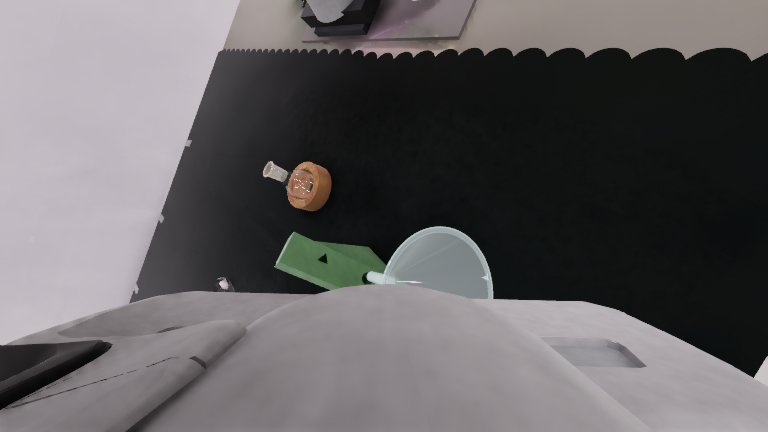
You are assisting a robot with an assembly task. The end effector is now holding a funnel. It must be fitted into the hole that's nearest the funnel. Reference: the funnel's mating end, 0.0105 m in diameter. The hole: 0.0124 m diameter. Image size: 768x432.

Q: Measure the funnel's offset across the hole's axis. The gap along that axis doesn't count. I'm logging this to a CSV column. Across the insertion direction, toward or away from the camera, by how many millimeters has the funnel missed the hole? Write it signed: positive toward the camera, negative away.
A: -3.2
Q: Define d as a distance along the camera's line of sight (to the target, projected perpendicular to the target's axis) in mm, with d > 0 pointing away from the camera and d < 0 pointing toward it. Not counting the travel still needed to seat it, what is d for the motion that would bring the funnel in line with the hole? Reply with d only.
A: -3.2
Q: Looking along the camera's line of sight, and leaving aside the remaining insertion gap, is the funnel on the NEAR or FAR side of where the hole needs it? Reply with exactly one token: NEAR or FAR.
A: FAR
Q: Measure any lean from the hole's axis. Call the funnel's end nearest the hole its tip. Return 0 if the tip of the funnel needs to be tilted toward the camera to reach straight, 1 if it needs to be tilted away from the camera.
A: 0
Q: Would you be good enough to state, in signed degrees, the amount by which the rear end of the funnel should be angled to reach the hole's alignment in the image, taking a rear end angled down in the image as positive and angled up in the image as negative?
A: -13.7°
